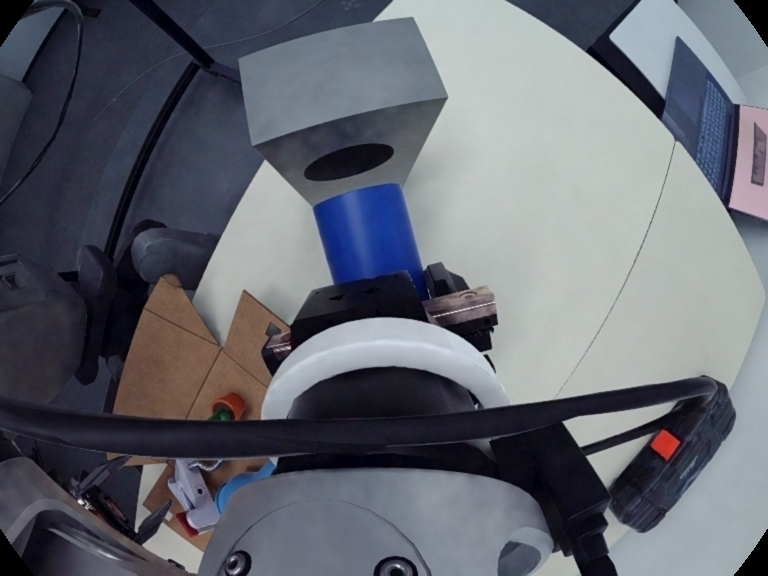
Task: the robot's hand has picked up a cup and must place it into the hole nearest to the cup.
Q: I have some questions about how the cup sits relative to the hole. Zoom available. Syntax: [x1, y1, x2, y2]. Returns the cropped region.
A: [210, 50, 460, 300]
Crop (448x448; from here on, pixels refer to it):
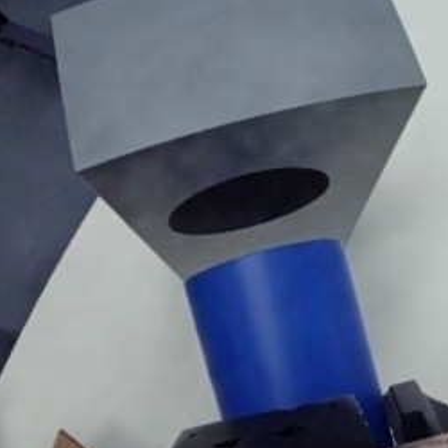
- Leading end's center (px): [263, 262]
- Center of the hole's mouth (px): [249, 204]
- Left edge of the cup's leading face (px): [184, 284]
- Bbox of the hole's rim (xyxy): [167, 167, 330, 234]
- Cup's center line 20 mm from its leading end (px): [279, 324]
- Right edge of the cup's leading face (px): [342, 242]
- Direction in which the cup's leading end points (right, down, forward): [-0.25, -0.95, -0.18]
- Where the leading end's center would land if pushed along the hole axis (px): [245, 200]
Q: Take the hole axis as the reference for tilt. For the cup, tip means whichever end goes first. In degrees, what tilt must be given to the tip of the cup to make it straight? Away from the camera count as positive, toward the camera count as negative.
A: +5°
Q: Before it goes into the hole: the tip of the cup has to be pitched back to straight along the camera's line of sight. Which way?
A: Away from the lens
